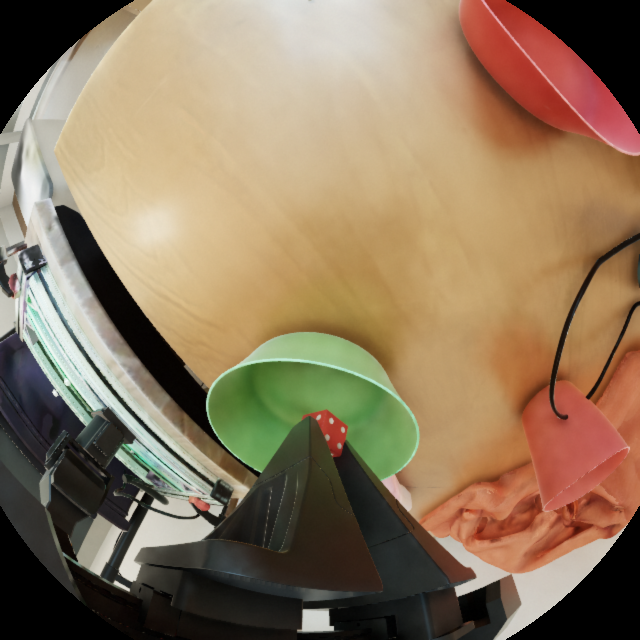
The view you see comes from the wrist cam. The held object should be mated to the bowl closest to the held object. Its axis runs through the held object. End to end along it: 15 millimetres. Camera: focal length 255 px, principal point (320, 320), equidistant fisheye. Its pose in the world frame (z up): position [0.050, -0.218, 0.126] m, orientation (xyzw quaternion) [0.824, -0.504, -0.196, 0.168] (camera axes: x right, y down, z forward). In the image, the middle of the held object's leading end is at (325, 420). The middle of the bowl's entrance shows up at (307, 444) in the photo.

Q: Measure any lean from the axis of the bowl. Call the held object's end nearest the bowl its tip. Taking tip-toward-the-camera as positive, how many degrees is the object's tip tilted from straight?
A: 10 degrees
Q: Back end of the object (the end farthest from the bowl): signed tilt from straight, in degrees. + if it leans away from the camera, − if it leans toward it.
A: 10°
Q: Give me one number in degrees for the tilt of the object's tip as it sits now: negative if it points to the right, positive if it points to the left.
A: -5°
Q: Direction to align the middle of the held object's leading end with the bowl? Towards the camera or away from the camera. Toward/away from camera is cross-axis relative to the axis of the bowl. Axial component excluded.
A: away
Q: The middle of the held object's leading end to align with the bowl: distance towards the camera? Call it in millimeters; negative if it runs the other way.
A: -34
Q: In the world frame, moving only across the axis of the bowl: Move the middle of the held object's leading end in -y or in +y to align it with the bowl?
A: -y
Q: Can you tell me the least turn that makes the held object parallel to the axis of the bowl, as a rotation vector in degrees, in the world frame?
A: [2, 11, 0]
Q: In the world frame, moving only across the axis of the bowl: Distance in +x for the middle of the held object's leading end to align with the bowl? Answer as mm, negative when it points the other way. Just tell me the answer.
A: -35
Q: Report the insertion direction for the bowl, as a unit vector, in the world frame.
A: [0.00, 0.00, -1.00]
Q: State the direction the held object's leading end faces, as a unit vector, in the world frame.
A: [0.19, -0.03, -0.98]
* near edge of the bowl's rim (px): (321, 364)
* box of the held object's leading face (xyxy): [302, 408, 349, 430]
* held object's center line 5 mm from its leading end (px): (322, 430)
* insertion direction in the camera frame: [0.15, -0.47, 0.87]
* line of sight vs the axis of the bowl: 58 degrees
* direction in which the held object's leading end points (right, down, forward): [0.26, -0.60, 0.76]
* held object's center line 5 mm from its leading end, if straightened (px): (324, 429)
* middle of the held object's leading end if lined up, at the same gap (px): (304, 455)
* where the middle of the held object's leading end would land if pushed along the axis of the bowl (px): (328, 407)
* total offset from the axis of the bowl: 35 mm
